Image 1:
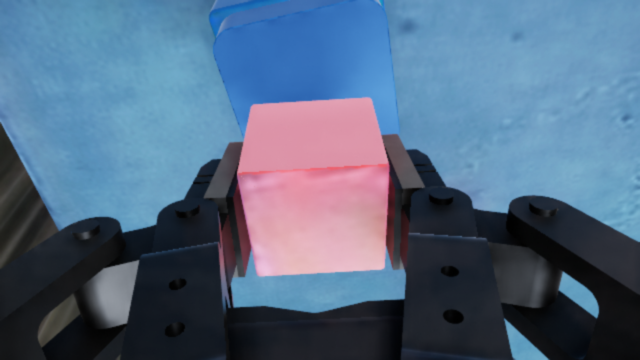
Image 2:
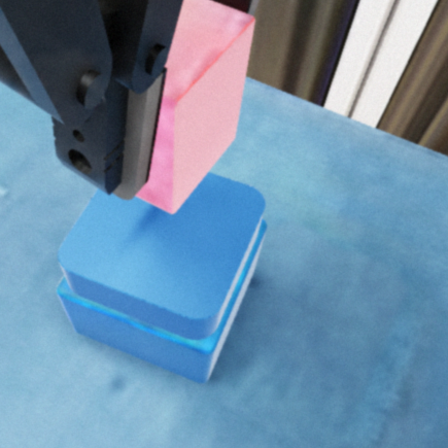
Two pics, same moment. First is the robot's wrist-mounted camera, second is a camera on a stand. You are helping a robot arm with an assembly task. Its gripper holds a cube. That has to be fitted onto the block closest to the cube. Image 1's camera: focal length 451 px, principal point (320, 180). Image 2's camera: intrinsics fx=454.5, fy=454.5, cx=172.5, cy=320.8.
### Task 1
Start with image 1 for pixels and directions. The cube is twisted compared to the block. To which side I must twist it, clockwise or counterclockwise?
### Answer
Counterclockwise
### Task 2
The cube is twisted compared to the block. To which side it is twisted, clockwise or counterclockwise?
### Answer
Clockwise
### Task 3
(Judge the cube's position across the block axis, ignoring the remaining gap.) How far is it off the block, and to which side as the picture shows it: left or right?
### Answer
1.0 mm to the left
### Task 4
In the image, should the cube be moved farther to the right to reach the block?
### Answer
Yes
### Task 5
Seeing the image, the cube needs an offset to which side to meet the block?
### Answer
The right
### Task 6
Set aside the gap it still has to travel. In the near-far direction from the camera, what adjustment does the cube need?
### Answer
Move it nearer the camera.
